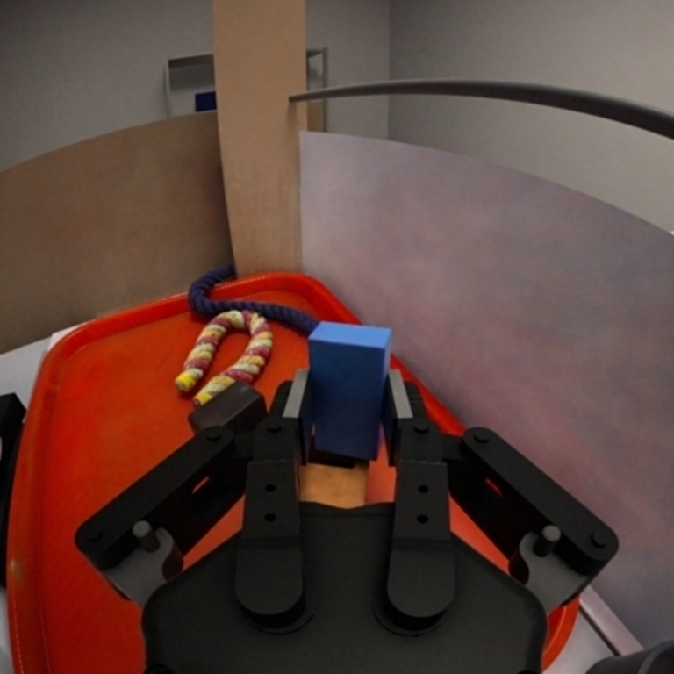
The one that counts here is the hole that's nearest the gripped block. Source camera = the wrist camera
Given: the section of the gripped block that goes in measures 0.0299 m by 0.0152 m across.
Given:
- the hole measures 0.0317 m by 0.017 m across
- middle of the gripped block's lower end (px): x=350, y=445
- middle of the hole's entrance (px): x=324, y=450
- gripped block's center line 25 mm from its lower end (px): x=349, y=405
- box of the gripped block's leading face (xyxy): [315, 429, 383, 462]
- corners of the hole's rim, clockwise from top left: x=296, y=432, x=358, y=440, x=354, y=469, x=288, y=459
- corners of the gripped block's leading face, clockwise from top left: x=325, y=429, x=383, y=440, x=377, y=462, x=315, y=450
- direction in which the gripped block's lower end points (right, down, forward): [0.03, 0.88, 0.47]
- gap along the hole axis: 4.9 mm
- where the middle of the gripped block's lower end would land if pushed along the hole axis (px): x=349, y=451
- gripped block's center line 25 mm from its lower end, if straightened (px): x=351, y=411
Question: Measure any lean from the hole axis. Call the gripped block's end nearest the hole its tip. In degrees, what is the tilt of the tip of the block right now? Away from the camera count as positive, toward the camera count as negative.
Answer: -8.4°
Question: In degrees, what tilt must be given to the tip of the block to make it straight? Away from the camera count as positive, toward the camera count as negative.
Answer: +8.4°
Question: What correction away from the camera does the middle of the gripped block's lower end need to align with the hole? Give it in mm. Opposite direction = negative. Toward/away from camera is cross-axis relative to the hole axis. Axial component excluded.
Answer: 0.6
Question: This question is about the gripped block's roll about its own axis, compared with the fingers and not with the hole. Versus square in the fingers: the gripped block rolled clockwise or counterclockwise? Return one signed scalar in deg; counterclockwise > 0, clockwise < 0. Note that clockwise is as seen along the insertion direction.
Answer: -15.3
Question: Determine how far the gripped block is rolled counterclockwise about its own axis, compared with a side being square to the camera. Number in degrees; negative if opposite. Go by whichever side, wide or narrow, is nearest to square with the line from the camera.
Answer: -15.7
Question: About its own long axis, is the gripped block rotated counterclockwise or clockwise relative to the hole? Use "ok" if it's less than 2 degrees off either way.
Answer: clockwise
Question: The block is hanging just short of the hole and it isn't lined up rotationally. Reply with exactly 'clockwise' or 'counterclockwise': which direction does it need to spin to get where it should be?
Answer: counterclockwise
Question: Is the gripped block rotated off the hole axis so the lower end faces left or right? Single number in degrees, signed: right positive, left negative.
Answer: 1.2
